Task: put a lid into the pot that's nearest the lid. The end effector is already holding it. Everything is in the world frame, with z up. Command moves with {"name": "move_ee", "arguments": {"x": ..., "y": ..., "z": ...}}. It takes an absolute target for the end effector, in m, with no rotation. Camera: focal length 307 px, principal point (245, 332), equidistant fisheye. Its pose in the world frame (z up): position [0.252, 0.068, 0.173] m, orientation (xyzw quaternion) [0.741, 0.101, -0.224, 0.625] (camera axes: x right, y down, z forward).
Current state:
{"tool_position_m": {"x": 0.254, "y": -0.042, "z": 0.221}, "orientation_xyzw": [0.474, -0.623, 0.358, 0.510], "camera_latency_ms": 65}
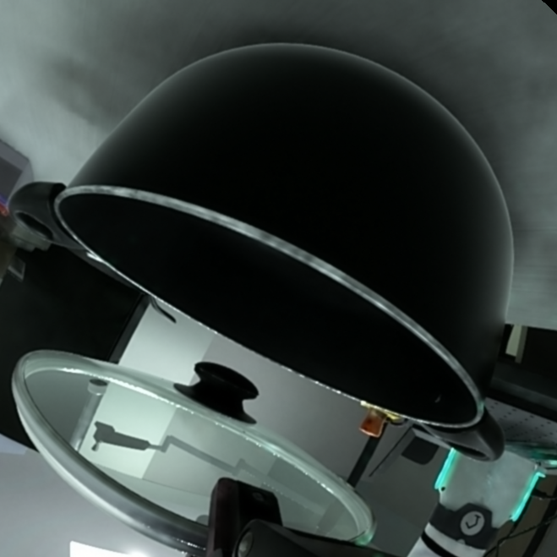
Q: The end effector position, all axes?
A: {"x": 0.254, "y": -0.042, "z": 0.221}
